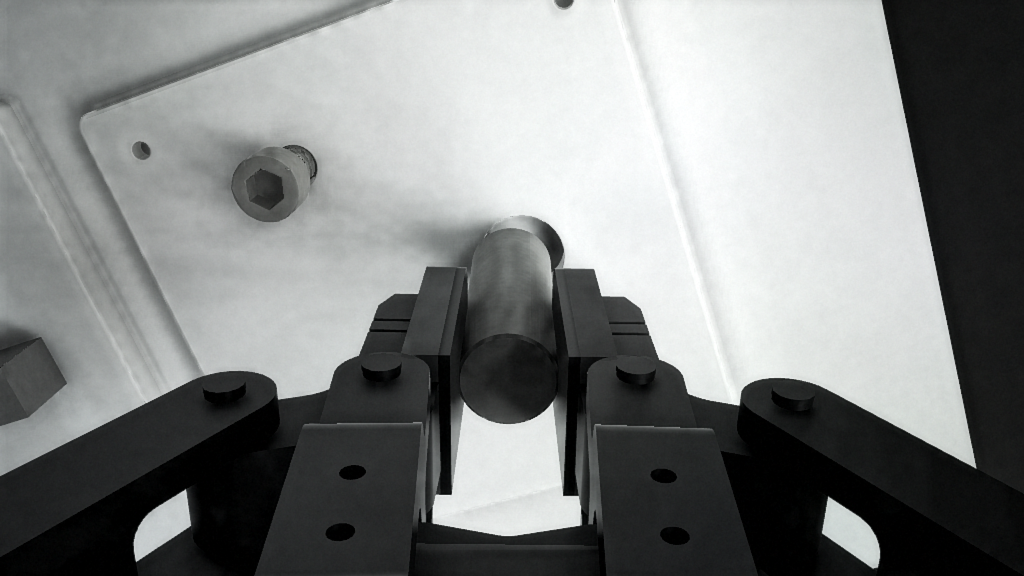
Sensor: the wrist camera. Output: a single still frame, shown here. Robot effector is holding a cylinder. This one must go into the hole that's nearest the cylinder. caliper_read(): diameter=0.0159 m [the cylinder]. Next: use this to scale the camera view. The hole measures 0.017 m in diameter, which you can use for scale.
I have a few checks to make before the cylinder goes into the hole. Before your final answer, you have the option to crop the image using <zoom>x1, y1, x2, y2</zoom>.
<zoom>380, 110, 670, 400</zoom>
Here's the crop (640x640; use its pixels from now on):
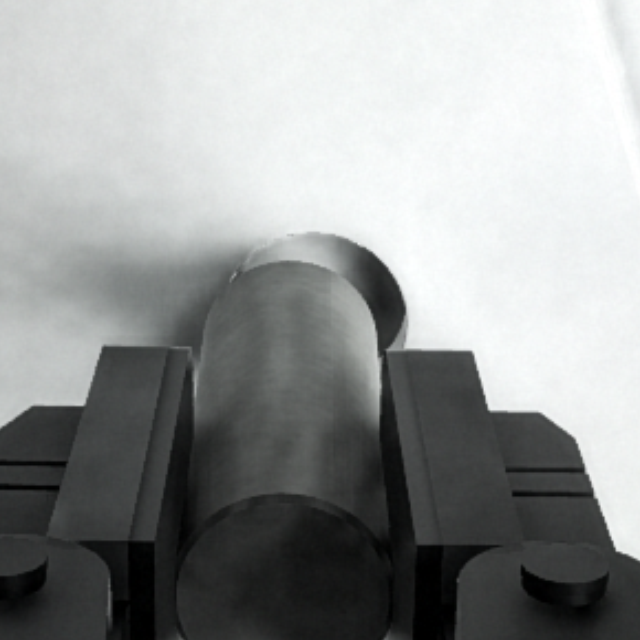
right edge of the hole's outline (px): x=405, y=339
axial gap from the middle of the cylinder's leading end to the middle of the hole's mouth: 3.3 mm
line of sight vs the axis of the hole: 19 deg
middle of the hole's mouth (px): x=314, y=321
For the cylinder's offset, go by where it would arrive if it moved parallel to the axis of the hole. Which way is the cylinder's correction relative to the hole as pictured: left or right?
Right
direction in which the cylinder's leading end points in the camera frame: [0.01, -0.39, 0.92]
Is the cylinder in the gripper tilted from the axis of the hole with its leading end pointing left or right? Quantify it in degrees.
left, 4 deg
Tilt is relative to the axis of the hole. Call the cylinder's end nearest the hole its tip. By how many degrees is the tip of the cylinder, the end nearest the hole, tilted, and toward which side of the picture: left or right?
4° to the left
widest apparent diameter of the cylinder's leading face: 173 px
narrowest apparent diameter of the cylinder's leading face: 160 px
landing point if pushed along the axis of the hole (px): x=292, y=329
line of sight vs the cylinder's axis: 22 deg
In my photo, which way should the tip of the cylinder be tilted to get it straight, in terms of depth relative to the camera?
Away from the camera
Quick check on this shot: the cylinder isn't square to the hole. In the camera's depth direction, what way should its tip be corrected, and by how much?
Away from the camera, 2°
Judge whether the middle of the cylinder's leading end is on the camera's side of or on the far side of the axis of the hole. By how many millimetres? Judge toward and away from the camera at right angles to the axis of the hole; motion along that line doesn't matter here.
far side, 1.1 mm
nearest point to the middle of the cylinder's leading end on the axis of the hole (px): x=312, y=333
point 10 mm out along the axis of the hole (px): x=307, y=358
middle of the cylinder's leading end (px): x=289, y=340
